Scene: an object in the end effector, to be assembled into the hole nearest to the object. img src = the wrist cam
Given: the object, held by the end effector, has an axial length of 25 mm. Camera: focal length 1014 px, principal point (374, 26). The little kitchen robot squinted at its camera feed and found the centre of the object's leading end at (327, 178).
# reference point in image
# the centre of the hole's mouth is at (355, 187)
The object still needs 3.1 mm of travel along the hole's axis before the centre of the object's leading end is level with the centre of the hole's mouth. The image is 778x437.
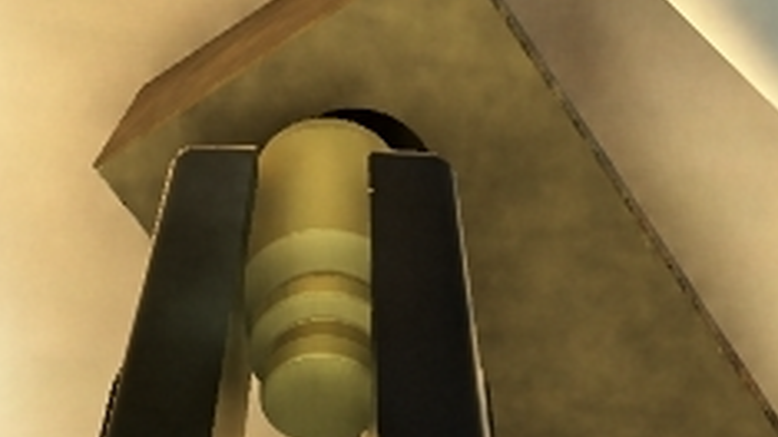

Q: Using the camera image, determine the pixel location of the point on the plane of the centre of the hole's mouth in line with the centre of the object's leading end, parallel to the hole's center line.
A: (329, 164)

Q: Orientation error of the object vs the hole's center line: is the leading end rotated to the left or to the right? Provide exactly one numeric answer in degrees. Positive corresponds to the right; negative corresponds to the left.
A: -1

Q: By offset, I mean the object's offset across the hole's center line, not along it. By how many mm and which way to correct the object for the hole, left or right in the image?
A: 2.5 mm right

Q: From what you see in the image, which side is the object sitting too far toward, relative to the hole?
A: The left

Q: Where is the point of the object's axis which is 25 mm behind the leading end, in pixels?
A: (316, 396)

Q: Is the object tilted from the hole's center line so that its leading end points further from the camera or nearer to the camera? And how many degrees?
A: nearer, 10°

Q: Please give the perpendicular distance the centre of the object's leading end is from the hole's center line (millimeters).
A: 3.4 mm
